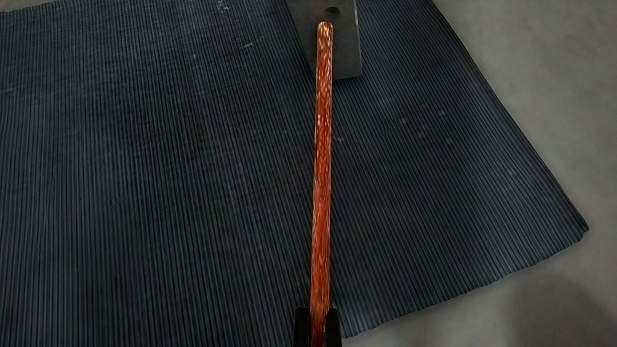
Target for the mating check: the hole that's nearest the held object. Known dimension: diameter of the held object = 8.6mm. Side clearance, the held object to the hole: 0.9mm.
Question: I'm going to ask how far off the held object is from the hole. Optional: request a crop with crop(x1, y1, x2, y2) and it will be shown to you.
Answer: crop(280, 0, 380, 100)
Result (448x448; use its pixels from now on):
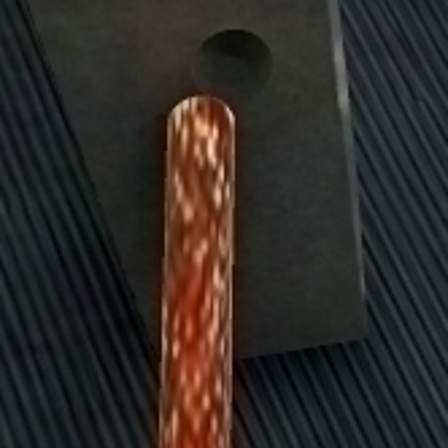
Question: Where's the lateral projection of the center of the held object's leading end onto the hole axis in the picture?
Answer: [232, 107]
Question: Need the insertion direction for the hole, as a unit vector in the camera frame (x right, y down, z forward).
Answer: [0.02, -0.94, 0.34]
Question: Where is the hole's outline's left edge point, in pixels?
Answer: [191, 69]
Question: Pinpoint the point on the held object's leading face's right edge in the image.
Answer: [234, 118]
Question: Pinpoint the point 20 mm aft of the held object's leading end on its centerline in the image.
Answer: [198, 256]
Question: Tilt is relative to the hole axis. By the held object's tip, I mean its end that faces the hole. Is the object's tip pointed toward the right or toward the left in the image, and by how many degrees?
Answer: Toward the right, 1.5°
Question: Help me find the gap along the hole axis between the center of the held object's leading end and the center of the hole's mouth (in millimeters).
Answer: 7.0 mm
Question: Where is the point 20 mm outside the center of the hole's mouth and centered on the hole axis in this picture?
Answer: [234, 184]
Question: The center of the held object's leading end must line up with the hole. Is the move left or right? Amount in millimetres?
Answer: right, 4.1 mm
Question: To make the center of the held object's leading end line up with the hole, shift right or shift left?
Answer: right
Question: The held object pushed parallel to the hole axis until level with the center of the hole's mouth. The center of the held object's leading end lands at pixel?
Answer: [200, 80]
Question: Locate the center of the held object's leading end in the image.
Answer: [200, 120]
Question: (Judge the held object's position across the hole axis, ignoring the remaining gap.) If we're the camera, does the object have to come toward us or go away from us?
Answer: toward us
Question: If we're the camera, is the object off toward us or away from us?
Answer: away from us
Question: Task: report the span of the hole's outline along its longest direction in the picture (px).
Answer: 82 px
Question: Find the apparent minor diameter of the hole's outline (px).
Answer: 72 px
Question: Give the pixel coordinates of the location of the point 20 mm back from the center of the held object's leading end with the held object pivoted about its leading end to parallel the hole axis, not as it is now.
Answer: [201, 240]
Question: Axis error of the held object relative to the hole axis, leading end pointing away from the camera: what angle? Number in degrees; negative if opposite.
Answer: -7.9
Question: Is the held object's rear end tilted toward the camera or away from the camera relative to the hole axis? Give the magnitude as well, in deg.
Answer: away, 7.9°
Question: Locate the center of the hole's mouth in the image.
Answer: [231, 67]
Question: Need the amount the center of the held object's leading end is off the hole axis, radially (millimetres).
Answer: 4.4 mm
